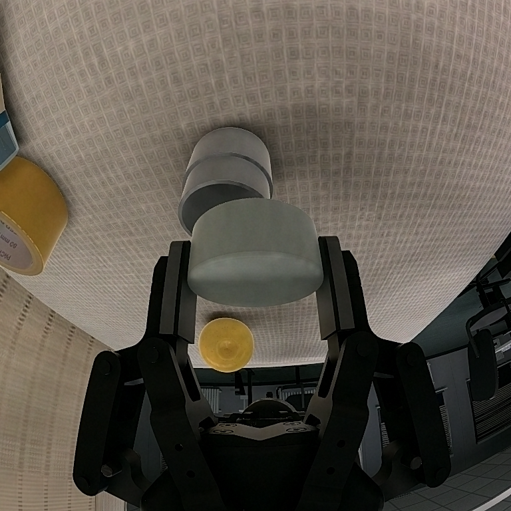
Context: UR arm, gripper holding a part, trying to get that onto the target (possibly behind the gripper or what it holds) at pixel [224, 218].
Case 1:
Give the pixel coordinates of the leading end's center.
(254, 238)
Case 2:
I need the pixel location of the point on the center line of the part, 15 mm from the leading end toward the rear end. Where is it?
(255, 271)
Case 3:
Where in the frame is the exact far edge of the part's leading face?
(250, 266)
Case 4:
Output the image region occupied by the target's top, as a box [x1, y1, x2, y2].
[177, 180, 270, 248]
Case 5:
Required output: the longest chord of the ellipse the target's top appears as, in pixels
93
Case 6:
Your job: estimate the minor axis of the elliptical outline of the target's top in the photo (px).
67
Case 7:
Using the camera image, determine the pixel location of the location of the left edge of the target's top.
(178, 217)
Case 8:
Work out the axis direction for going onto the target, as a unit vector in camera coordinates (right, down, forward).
[-0.01, -0.79, 0.61]
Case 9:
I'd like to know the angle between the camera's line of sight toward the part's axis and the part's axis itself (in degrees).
57
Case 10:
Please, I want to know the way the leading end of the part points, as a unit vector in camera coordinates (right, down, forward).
[-0.02, -0.88, 0.48]
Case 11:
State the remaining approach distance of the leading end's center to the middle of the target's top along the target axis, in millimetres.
16.5 mm
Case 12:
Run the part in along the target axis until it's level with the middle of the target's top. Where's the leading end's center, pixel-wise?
(254, 211)
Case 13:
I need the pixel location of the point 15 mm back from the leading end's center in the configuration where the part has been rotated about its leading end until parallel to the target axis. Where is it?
(254, 268)
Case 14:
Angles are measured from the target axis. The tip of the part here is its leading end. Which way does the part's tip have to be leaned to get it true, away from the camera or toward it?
Away
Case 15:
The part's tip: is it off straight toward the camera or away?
Toward, by 9°.
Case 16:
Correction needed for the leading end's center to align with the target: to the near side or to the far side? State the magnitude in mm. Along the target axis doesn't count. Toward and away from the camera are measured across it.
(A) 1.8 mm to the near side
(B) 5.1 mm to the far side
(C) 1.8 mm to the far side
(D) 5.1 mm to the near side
B
